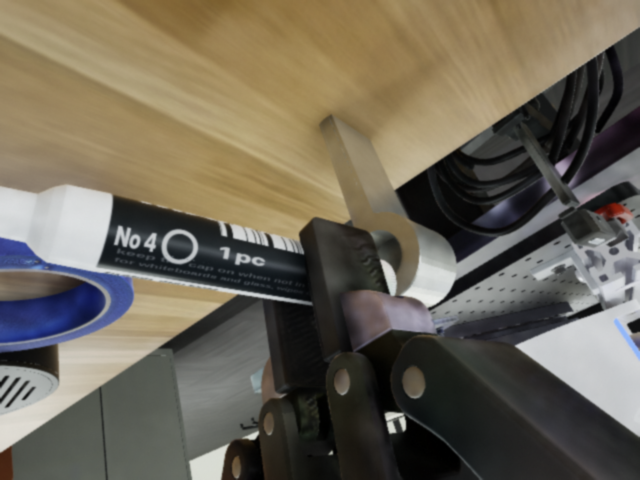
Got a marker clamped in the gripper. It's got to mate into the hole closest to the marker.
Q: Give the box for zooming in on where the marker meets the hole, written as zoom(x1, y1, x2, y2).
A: zoom(190, 130, 510, 450)
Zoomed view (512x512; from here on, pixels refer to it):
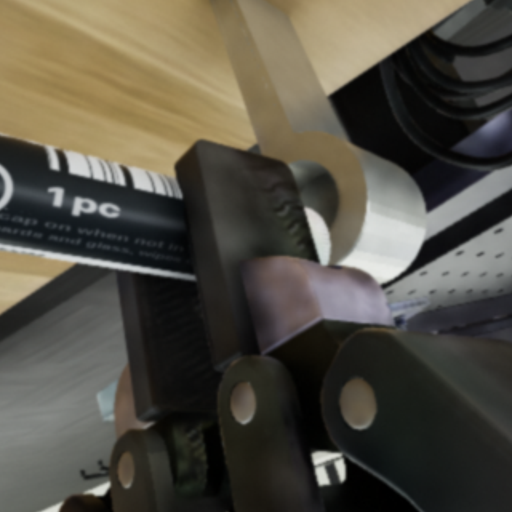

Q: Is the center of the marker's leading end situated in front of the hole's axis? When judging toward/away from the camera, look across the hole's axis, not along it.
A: Yes

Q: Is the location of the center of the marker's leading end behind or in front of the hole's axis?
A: In front
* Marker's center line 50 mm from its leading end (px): (69, 206)
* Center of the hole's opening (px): (299, 203)
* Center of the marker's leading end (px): (298, 252)
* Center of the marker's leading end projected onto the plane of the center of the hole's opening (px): (333, 258)

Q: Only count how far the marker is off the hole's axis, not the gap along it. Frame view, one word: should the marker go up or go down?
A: up
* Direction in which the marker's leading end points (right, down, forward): [0.80, 0.21, 0.56]

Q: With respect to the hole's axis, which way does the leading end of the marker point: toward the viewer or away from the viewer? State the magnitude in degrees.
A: Toward, 16 degrees
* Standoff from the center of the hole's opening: 1.46 cm
